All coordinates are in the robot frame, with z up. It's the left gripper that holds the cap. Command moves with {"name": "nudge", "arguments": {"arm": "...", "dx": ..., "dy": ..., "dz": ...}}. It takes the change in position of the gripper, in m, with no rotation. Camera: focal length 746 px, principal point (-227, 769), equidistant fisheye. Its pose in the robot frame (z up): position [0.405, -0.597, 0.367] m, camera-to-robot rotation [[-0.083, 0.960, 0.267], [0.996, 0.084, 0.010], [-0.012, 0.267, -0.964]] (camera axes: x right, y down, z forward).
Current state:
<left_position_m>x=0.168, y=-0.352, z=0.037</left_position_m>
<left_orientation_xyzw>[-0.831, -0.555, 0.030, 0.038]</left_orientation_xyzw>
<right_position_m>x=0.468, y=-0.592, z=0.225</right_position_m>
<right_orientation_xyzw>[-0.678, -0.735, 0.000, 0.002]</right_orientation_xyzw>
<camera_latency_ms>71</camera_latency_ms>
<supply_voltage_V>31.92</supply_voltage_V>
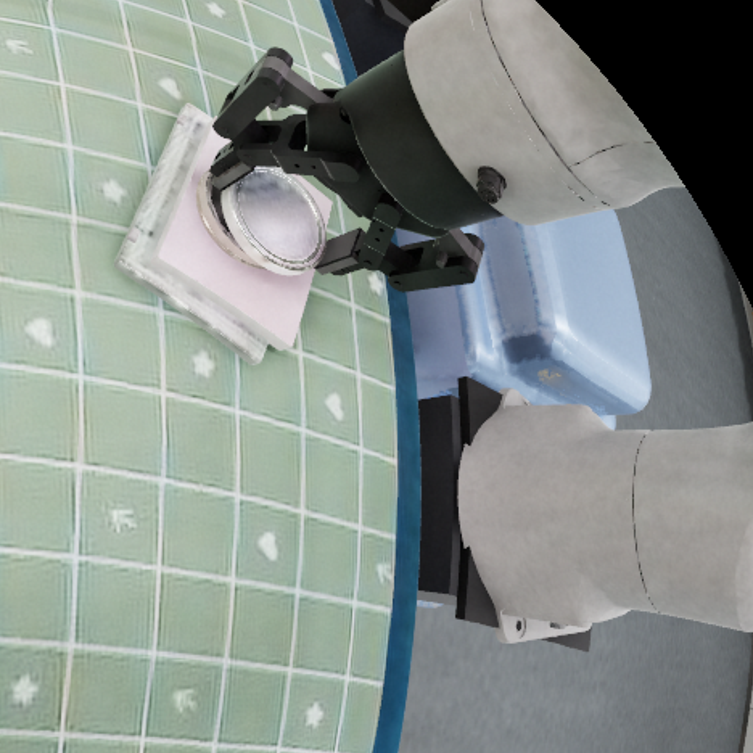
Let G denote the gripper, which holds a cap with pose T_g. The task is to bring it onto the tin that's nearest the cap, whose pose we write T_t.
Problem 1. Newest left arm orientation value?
[-0.831, -0.555, 0.030, 0.038]
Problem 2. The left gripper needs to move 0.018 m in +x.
{"name": "nudge", "arguments": {"arm": "left", "dx": 0.018, "dy": 0.000, "dz": 0.000}}
